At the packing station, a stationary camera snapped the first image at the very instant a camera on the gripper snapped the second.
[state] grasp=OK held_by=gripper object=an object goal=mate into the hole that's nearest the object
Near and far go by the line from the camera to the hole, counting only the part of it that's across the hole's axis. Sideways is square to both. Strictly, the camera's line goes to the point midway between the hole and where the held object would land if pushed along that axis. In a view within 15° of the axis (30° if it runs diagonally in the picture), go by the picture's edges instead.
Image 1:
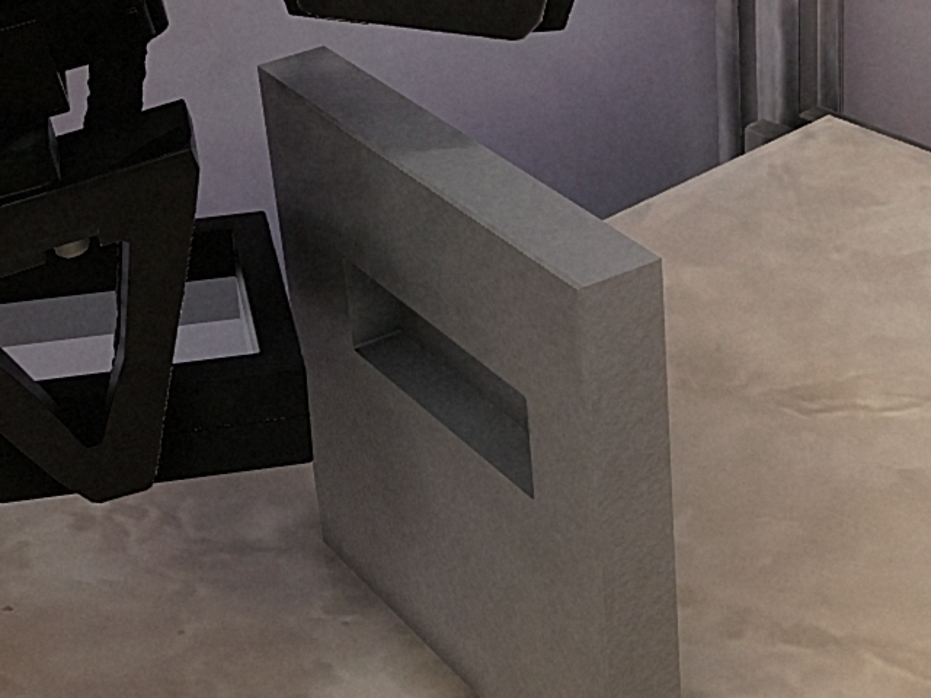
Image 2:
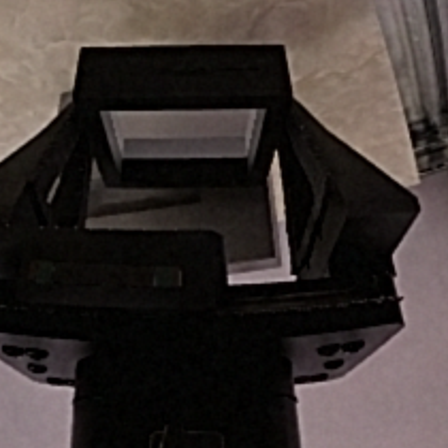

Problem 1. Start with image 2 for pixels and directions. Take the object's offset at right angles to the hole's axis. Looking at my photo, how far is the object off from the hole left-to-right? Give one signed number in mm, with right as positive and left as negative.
+25.9 mm

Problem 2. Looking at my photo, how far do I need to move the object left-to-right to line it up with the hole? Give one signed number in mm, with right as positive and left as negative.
-25.9 mm

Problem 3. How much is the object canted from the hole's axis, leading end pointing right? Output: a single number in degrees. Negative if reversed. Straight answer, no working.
-14

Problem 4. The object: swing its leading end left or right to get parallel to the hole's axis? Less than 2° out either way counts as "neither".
right

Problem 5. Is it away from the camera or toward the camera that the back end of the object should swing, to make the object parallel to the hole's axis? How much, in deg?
away, 15°
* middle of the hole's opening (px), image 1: [433, 371]
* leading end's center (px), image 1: [288, 329]
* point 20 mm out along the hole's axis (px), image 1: [343, 405]
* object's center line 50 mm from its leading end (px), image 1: [39, 360]
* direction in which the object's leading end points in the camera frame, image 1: [0.98, -0.12, 0.14]
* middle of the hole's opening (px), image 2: [132, 192]
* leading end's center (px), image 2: [184, 167]
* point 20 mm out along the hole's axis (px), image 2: [113, 173]
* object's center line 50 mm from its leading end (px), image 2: [183, 104]
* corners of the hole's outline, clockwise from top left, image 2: [74, 182], [200, 159], [201, 202], [70, 220]
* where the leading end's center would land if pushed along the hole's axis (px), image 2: [196, 181]
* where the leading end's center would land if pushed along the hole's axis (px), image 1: [352, 306]

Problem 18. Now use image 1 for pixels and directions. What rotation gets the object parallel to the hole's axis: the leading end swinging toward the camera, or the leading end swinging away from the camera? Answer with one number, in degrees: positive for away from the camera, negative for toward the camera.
16
